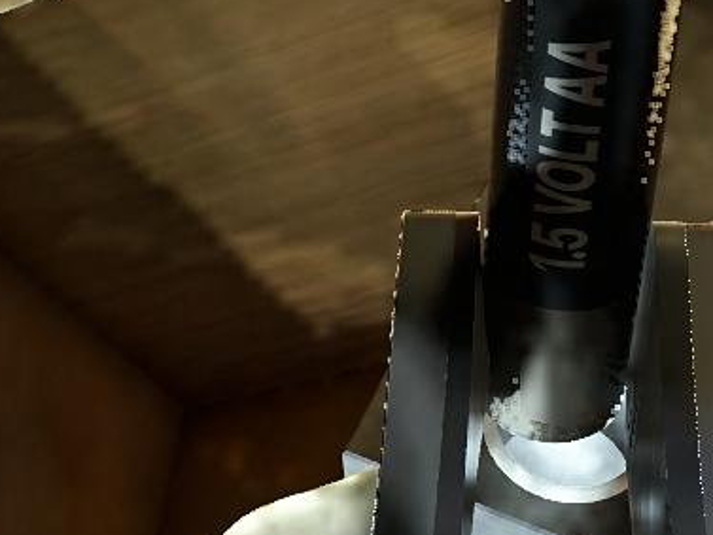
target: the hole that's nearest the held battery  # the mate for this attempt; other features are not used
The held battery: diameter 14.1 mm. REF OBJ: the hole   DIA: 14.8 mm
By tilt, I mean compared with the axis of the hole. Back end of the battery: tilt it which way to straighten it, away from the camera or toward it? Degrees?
Toward the camera, 15°

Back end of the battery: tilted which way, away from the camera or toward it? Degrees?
Away from the camera, 15°

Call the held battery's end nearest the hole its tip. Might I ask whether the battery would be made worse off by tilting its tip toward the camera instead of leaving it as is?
Yes

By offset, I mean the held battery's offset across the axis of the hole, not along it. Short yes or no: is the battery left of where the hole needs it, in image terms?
Yes

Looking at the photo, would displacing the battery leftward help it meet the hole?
No

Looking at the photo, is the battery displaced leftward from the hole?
Yes
